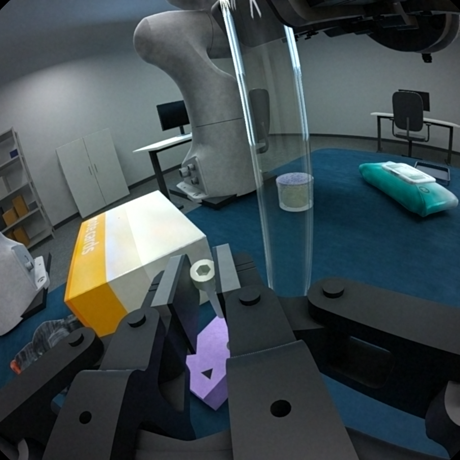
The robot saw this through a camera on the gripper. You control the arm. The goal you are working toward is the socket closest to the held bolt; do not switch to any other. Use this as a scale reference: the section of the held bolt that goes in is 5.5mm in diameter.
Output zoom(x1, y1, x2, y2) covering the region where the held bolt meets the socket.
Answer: zoom(190, 260, 290, 360)
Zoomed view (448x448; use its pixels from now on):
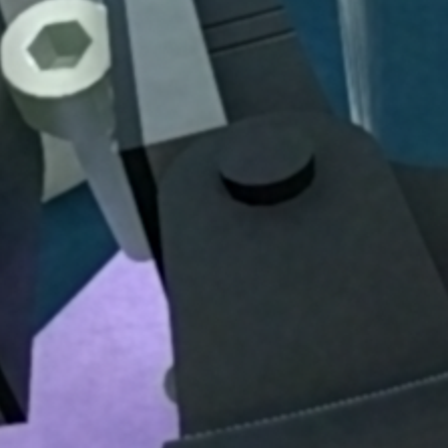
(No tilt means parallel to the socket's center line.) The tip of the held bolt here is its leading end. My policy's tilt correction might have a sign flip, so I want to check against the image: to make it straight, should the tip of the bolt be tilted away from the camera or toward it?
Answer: The tip should be tilted toward the camera.
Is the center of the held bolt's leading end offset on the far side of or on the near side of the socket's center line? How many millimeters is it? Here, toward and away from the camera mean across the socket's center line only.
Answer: 2.0 mm to the far side
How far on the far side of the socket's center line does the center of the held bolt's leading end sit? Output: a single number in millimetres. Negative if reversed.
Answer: 2.0
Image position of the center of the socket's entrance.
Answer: [195, 380]
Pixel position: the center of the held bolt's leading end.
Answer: [143, 243]
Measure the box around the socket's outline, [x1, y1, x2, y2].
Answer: [163, 354, 227, 408]
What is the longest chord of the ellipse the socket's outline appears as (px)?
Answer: 65
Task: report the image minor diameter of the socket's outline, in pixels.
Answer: 54
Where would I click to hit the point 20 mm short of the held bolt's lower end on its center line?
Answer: [109, 164]
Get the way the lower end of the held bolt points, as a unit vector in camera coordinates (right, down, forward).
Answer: [0.16, 0.73, 0.66]
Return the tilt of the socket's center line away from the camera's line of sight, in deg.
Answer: 31
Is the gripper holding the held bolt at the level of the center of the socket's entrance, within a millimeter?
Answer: no
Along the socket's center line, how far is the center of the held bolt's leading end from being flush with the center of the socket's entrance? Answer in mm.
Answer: 32.3 mm
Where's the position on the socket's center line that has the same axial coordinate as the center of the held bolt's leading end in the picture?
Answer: [150, 254]
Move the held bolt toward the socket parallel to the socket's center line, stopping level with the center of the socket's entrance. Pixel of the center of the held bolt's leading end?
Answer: [189, 370]
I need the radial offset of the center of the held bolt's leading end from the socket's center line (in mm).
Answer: 2.1
